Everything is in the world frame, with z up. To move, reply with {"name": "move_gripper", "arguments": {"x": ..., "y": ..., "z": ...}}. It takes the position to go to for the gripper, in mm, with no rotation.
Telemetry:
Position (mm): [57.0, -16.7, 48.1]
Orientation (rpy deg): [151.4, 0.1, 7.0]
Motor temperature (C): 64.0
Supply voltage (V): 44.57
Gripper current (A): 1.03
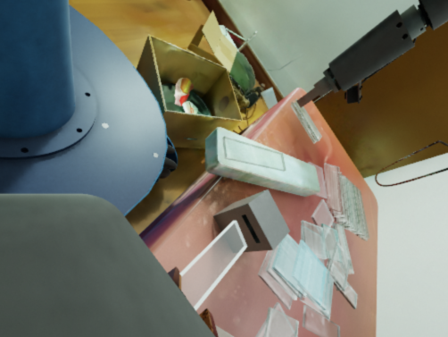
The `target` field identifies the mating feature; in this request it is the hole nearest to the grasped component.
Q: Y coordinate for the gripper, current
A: -16.7 mm
